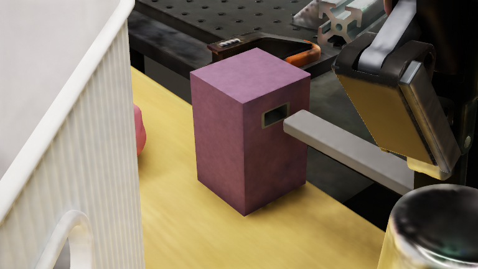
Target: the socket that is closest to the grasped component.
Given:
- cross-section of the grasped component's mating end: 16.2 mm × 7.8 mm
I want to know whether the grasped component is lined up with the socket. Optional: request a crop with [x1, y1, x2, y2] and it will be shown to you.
[240, 60, 380, 200]
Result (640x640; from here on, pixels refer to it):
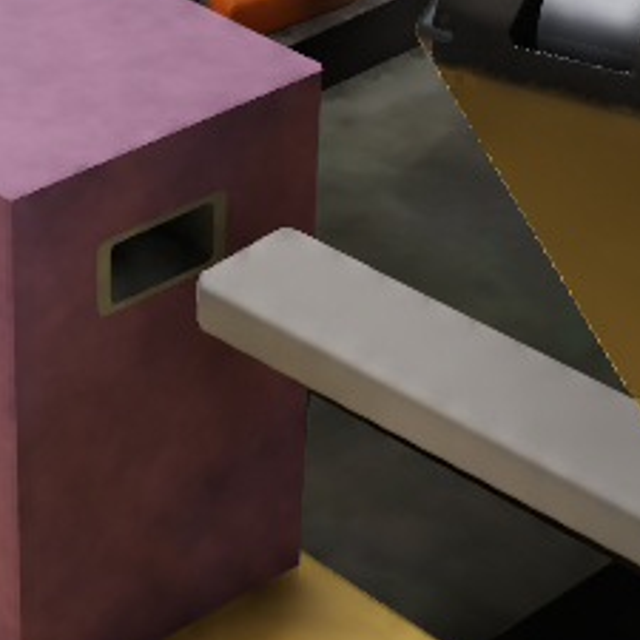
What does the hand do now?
Tilt the grasped component's rear end 5.5° toward the viewer, pivoting on its leading end. Roll it 4.9° clockwise, as seen from its rear end. Move the grasped component 2 mm toward the bottom of the picture and 1 mm toward the viewer. Then guide it straight in.
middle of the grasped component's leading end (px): [234, 273]
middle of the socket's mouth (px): [162, 252]
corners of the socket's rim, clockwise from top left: [110, 245], [214, 199], [213, 259], [110, 306]
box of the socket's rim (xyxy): [110, 199, 214, 306]
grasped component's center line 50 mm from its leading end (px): [568, 448]
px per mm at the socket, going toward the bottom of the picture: 8.0
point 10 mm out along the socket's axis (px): [217, 284]
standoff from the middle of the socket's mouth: 10 mm
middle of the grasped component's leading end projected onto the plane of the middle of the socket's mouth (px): [177, 240]
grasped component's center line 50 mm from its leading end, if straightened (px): [542, 451]
